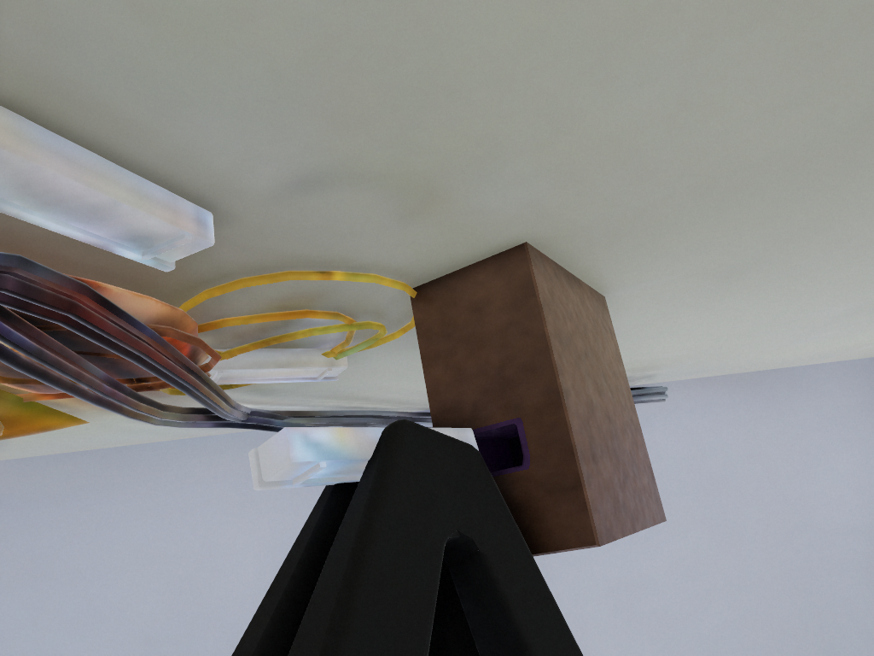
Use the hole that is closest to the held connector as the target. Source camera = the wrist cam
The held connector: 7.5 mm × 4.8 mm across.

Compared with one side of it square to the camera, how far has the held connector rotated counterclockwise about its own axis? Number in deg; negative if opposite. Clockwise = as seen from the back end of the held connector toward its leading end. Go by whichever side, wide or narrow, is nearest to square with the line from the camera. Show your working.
Across its leading end, its midline runs from (457, 436) to (466, 468)
Square to the camera, that would run from (461, 435) to (462, 469)
So it's rolled about 19° counterclockwise
So: 19
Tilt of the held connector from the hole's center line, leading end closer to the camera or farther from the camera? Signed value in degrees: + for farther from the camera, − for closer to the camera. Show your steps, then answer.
Leading end at (462, 452)
30 mm back along its center line: (281, 458)
If it were straight, that would be at (323, 450)
The difference has a component of 46.7 px farther from the camera
At about 6.77 px/mm, that's 46.7 / 6.77 = 6.9 mm
Its back end leans asin(6.9 / 30) = 13° that way, so its leading end points closer to the camera
So: -13
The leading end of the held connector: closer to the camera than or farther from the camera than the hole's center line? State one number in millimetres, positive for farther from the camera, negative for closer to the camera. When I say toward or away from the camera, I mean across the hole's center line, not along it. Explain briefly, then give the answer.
Leading end at (462, 452), hole at (493, 450)
Gap along the axis ≈ 1.3 mm
Pushed straight in, it lands at (466, 452)
Its miss has a component of 27.5 px farther from the camera
Scale that way ≈ 6.09 px/mm
Offset = 27.5 / 6.09 = 4.5 mm
So: 4.5
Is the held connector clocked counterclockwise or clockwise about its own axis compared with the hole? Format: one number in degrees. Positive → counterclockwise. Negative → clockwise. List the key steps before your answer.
Across its leading end, its midline runs from (457, 436) to (466, 468)
Matched to the hole, that would run from (459, 435) to (465, 468)
So it's rolled about 9° counterclockwise
So: 9
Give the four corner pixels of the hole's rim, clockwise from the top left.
(464, 436), (516, 423), (525, 464), (472, 476)
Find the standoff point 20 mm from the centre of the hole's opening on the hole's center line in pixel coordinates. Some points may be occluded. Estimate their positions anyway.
(417, 448)
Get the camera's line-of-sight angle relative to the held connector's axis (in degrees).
43 deg
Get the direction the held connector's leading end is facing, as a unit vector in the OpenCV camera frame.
[0.71, 0.11, 0.70]
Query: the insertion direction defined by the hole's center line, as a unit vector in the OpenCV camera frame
[0.52, 0.17, 0.83]
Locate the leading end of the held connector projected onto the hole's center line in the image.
(489, 450)
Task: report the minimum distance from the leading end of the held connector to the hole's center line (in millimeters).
4.5 mm
